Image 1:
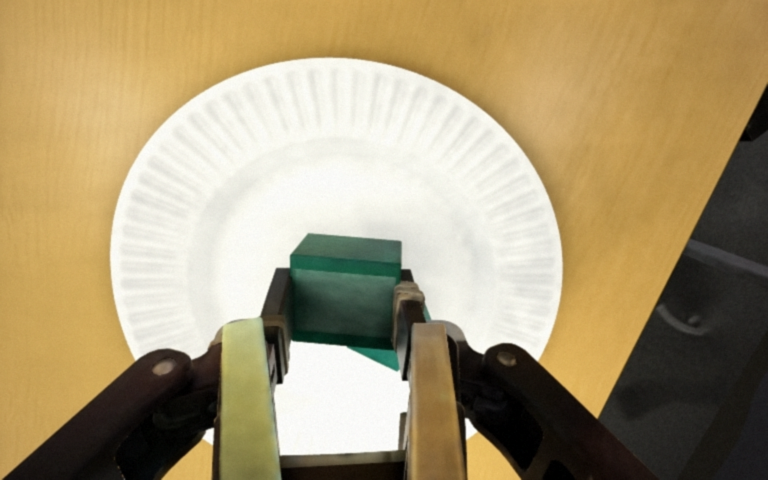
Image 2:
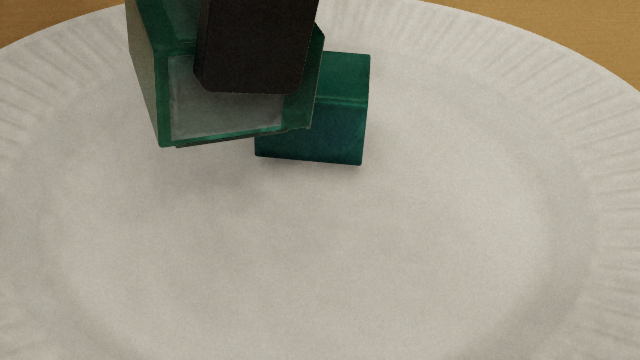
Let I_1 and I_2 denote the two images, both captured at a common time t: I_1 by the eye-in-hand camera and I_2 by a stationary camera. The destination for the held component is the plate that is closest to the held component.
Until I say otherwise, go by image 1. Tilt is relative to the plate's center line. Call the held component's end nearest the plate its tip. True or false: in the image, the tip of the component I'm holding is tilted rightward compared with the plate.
True

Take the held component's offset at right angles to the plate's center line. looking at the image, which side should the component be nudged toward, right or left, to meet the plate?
left

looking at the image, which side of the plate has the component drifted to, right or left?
right

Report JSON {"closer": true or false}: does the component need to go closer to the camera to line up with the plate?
{"closer": false}

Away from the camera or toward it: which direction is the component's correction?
Away from the camera.

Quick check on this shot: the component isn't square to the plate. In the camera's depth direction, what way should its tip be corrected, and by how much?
Away from the camera, 3.5°
